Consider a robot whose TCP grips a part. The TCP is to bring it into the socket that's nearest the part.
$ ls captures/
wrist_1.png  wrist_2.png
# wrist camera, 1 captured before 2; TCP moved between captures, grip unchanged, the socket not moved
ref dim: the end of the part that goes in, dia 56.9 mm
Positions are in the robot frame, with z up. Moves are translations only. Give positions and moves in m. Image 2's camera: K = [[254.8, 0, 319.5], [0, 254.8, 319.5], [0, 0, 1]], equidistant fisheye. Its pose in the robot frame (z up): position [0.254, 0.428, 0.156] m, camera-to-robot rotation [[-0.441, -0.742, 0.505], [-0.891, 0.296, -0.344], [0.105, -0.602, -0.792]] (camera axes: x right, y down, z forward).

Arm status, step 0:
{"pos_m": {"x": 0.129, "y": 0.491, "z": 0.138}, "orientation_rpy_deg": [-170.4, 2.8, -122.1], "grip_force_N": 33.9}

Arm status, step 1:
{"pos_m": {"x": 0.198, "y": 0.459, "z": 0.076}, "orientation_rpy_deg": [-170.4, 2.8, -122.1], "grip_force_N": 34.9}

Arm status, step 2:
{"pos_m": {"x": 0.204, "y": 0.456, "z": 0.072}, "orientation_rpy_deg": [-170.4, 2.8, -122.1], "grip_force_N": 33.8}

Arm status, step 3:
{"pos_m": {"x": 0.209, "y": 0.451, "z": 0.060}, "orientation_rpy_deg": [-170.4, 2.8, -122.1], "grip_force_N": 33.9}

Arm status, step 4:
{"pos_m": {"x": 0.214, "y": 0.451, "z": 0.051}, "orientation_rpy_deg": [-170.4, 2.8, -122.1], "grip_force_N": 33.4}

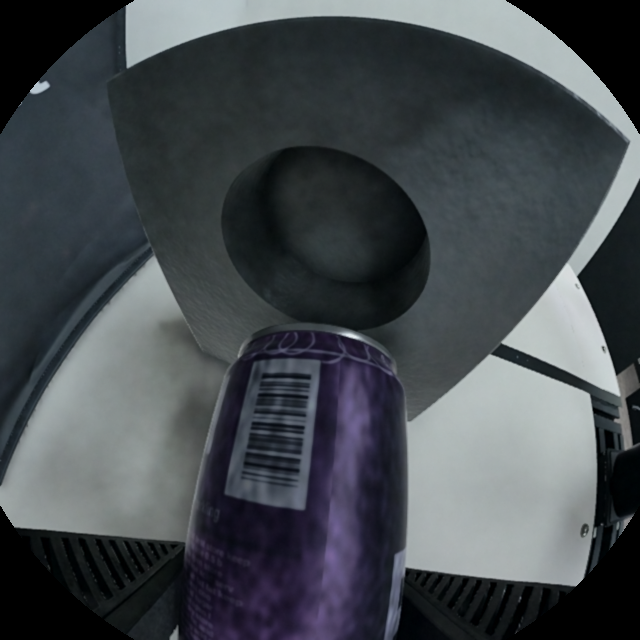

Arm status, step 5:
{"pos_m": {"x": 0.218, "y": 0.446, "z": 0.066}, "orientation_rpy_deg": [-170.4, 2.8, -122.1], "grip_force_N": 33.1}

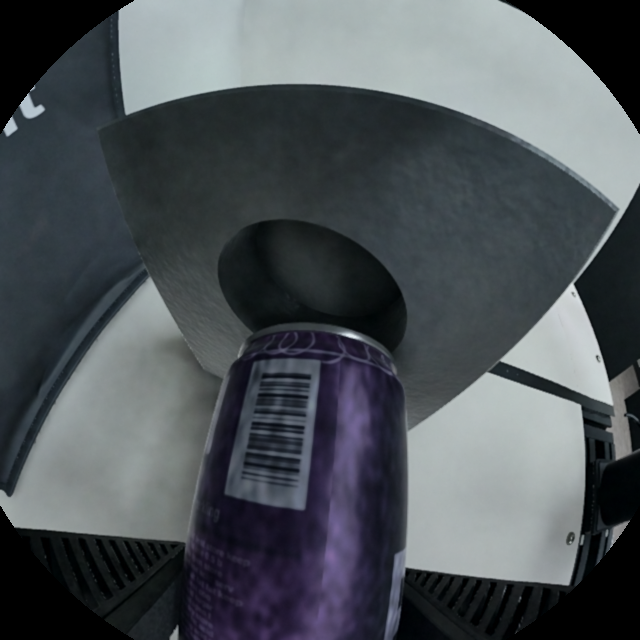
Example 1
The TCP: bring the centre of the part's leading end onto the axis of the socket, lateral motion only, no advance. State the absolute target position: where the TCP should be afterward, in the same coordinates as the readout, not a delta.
{"x": 0.224, "y": 0.452, "z": 0.085}
